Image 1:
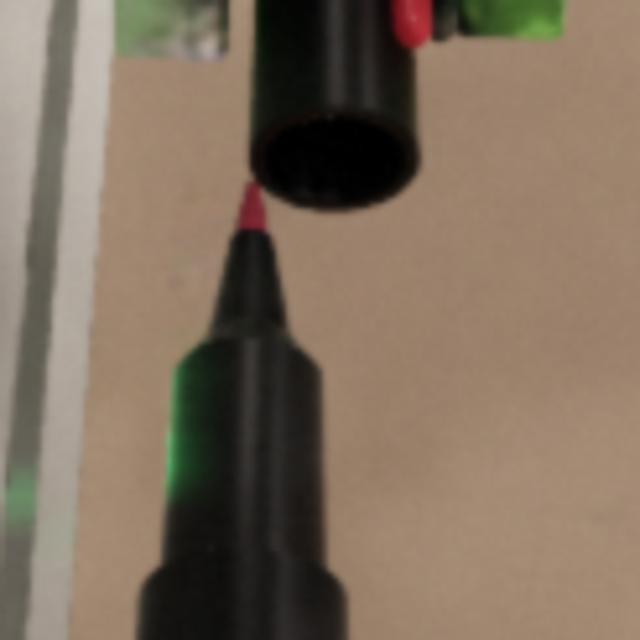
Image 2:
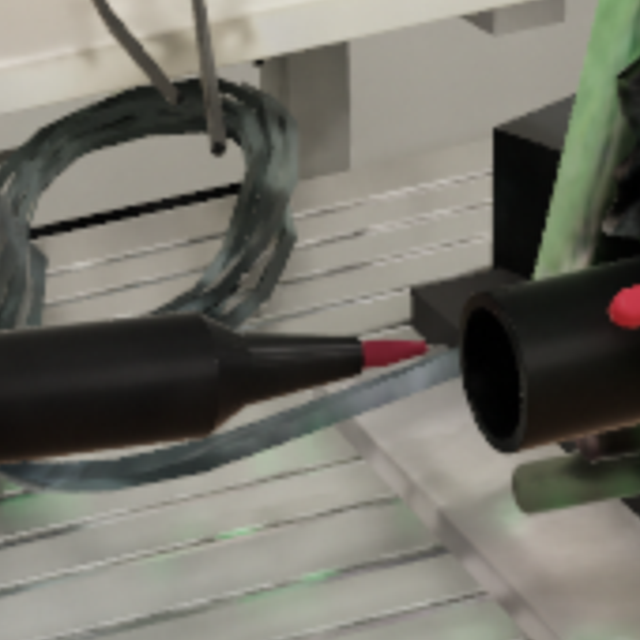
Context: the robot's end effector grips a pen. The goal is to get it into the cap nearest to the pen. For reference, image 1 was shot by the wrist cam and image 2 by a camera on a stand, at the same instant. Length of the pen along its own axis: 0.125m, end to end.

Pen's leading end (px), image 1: [252, 184]
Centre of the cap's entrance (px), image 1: [334, 161]
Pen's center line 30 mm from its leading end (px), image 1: [243, 589]
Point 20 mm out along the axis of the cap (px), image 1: [335, 434]
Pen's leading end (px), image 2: [427, 347]
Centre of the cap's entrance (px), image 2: [491, 374]
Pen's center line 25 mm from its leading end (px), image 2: [66, 389]
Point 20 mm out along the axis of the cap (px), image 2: [196, 443]
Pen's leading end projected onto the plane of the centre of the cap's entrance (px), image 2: [459, 340]
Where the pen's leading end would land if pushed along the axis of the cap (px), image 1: [253, 156]
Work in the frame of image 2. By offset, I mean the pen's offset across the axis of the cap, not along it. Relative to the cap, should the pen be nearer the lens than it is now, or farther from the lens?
Nearer
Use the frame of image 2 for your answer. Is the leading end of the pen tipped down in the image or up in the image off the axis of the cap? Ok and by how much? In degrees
Down, 6.1°
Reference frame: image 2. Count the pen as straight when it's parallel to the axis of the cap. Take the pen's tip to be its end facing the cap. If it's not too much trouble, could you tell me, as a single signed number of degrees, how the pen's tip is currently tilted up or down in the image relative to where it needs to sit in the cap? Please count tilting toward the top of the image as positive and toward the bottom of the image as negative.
-6.1°
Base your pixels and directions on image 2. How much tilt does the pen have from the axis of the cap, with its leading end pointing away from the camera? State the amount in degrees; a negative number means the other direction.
+3.5
